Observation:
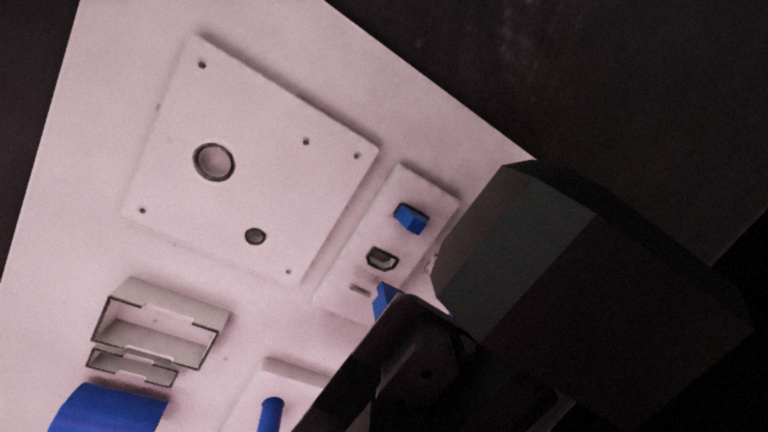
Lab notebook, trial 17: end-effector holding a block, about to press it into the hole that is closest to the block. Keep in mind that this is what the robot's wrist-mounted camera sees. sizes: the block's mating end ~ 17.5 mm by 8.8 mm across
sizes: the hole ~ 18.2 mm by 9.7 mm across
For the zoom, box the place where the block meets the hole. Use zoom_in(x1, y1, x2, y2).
zoom_in(340, 230, 440, 330)
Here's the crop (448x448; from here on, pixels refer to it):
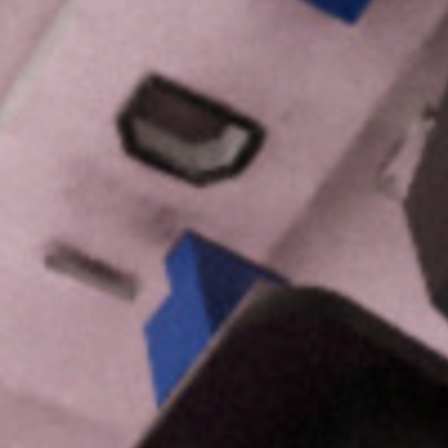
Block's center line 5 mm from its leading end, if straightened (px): (226,300)
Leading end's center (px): (221,277)
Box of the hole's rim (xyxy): [132, 89, 249, 173]

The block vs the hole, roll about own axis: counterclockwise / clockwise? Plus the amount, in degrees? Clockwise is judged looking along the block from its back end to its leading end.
4 degrees clockwise
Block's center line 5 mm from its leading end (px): (226,300)

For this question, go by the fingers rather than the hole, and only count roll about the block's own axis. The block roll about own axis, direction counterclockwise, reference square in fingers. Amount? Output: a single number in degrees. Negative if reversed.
-1
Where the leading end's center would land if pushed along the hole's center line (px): (191,165)
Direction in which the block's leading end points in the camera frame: [-0.14, -0.38, 0.91]

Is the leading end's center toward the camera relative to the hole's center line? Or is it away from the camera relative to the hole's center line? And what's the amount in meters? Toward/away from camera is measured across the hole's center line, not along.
0.006 m away

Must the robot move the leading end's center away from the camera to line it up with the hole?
No
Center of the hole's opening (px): (185,134)
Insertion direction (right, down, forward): [-0.14, -0.38, 0.91]
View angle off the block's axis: 38 degrees
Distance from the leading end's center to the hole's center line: 0.006 m
